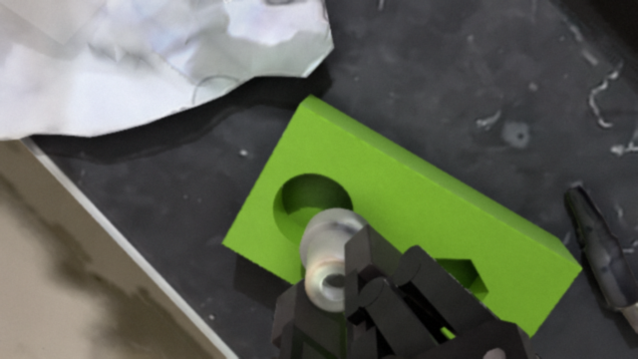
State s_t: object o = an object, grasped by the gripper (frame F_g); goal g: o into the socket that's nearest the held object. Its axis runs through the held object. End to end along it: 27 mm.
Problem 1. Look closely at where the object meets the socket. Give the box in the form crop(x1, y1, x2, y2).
crop(250, 120, 460, 330)
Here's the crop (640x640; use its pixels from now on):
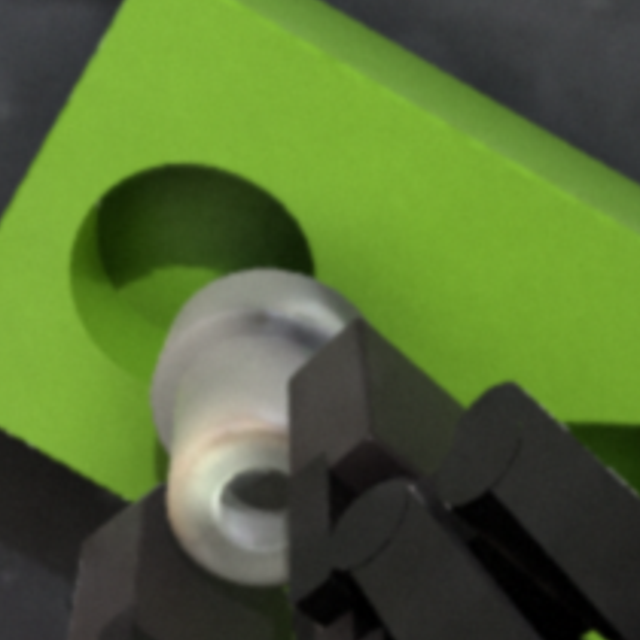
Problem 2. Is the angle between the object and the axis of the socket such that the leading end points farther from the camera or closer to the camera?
closer
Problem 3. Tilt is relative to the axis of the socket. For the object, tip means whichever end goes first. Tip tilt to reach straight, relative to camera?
8° away from the camera.
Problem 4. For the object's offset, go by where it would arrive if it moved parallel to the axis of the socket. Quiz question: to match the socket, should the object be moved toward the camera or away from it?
Toward it
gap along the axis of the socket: 2.8 mm
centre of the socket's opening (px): (191, 280)
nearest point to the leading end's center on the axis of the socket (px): (188, 289)
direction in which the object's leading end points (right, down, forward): [0.17, -0.35, 0.92]
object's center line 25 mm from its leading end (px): (231, 502)
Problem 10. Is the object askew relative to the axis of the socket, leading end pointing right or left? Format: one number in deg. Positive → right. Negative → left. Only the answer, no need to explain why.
2
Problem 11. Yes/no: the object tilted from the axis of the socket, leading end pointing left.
no
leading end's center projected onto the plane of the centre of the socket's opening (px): (277, 357)
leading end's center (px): (275, 367)
